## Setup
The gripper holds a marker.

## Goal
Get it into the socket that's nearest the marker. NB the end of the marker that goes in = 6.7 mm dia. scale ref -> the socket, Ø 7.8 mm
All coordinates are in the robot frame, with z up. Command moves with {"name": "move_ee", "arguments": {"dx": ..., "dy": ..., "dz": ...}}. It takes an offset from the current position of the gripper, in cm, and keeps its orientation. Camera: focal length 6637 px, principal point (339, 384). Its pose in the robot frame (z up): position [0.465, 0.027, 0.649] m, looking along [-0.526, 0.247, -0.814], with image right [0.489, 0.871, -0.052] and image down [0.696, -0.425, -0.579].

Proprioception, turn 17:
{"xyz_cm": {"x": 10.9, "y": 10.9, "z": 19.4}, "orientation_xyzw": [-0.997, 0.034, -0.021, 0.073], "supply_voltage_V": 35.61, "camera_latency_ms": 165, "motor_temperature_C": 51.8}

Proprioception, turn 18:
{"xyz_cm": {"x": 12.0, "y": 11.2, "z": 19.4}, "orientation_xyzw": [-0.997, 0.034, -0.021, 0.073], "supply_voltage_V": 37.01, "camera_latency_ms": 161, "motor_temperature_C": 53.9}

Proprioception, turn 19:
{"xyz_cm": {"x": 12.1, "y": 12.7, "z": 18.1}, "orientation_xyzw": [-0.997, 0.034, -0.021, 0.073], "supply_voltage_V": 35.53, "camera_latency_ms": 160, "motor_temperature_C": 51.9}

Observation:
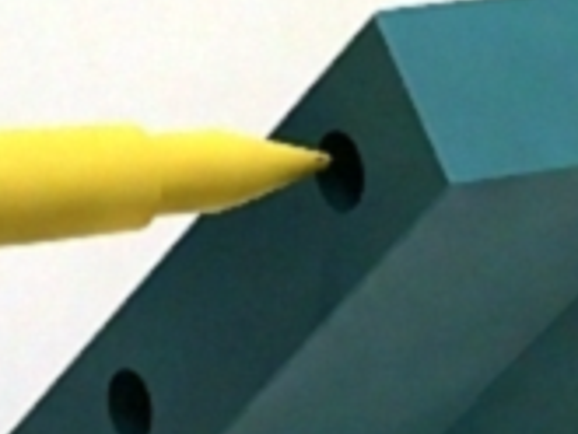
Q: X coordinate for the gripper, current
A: 12.1 cm
